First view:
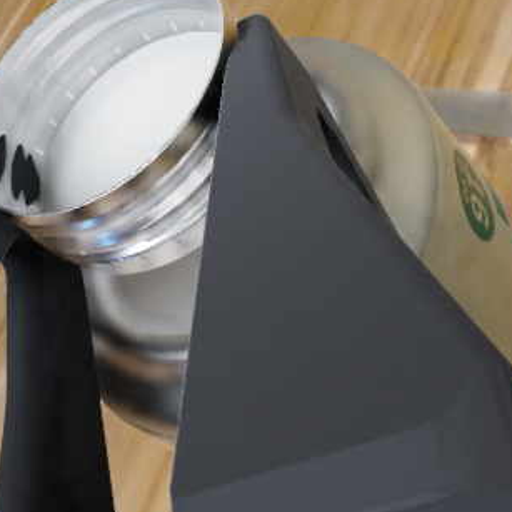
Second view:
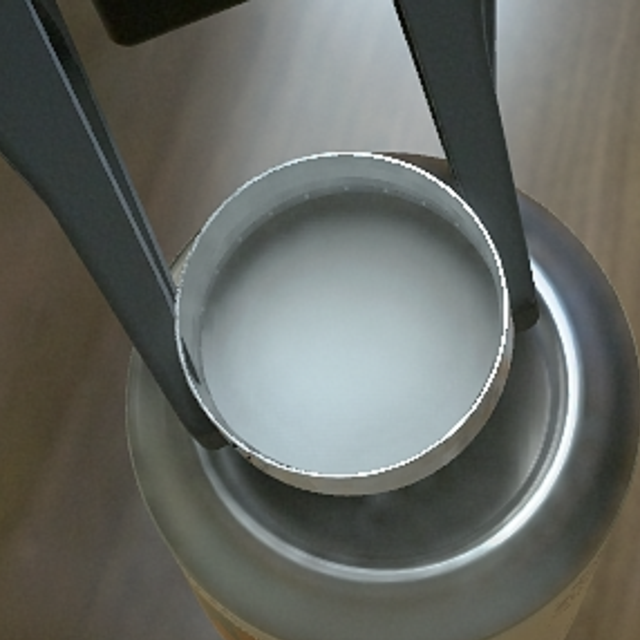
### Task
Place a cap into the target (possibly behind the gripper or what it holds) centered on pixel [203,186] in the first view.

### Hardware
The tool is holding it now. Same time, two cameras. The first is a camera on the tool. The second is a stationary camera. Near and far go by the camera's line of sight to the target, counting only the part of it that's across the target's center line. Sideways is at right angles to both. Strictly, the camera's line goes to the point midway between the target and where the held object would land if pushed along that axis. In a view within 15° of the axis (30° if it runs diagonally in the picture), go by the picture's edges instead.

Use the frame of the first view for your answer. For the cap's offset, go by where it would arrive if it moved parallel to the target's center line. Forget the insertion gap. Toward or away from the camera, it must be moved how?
Away from the camera
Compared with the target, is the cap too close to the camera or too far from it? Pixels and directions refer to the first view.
Too close
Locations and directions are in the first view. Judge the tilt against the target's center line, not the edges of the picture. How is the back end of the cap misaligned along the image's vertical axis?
Tilted up
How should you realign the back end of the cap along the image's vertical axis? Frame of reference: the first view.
Tilt it down
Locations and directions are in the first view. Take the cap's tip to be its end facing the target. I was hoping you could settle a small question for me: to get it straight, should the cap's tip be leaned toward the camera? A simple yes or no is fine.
Yes
